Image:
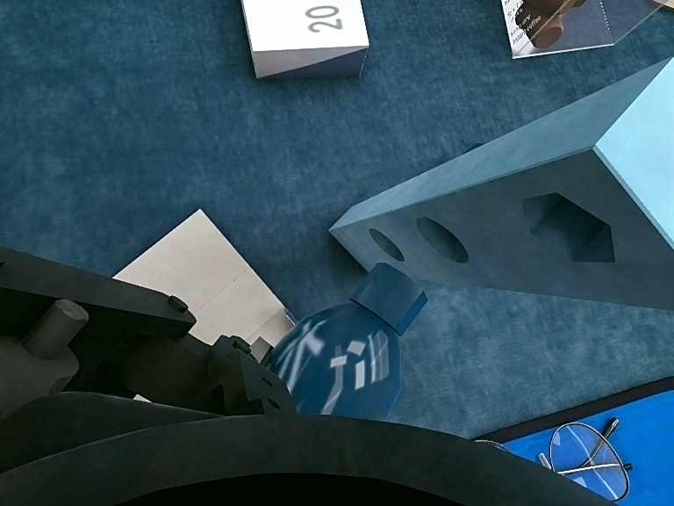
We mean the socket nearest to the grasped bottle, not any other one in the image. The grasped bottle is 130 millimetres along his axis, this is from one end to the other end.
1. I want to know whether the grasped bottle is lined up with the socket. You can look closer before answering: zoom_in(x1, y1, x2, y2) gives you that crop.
zoom_in(240, 170, 510, 440)
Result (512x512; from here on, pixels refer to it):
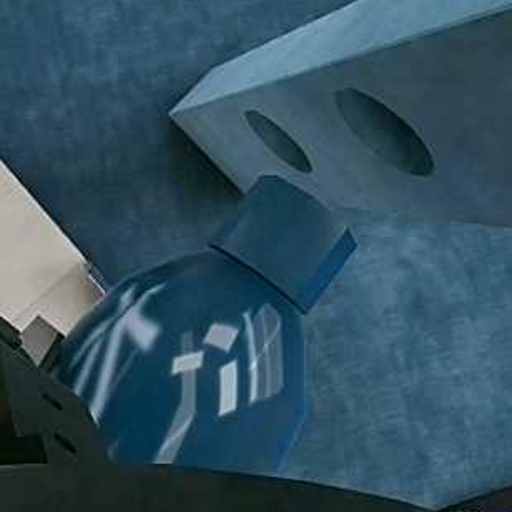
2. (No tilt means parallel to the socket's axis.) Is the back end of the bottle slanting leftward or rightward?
It slants rightward.
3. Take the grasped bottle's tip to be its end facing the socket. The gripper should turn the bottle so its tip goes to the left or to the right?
So the tip goes to the right.
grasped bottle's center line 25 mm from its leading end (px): [226, 320]
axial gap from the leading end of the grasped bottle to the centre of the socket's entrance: 19.0 mm
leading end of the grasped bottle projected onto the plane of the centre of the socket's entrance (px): [376, 136]
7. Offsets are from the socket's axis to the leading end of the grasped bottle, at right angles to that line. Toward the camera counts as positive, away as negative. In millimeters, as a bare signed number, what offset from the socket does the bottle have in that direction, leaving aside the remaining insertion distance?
-3.4
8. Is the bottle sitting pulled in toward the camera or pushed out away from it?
Pushed out away from the camera, 3.4 mm.
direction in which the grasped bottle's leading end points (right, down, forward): [0.61, -0.77, 0.17]
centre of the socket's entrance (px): [382, 132]
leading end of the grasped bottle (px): [308, 209]
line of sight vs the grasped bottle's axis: 77.6 degrees
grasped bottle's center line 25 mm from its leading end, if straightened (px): [214, 310]
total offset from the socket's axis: 3.4 mm
